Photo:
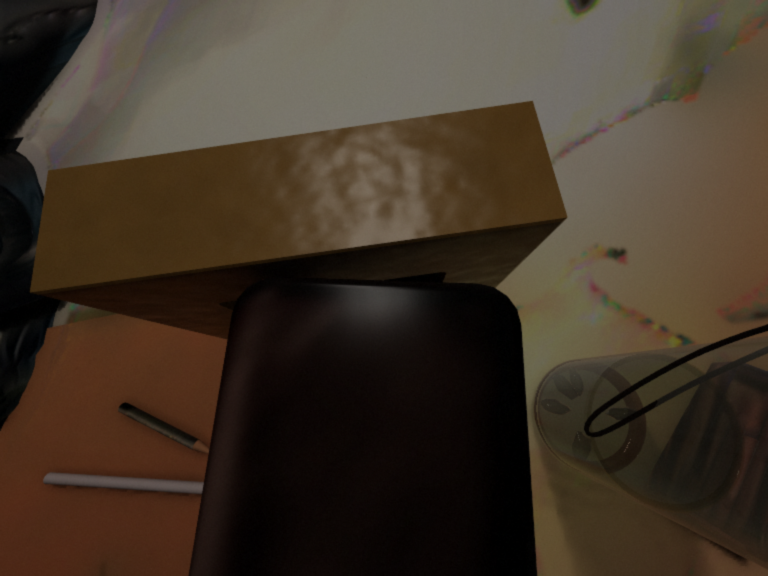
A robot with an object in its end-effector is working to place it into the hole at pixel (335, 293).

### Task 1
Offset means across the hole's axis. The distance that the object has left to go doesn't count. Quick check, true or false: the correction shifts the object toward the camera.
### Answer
False
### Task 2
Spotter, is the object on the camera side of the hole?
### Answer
Yes
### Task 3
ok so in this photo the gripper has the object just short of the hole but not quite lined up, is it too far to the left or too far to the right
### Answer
too far to the right
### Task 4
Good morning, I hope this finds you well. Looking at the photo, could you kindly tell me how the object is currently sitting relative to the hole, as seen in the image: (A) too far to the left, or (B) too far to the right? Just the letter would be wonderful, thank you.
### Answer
B
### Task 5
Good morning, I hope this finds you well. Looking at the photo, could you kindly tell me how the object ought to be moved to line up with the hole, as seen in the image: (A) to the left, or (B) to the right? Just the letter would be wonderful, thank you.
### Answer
A
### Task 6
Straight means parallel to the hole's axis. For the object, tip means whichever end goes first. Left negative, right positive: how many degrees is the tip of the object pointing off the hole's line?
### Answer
9.9°
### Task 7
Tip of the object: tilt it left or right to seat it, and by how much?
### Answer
Left by 9.9°
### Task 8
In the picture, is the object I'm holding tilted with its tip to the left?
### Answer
No
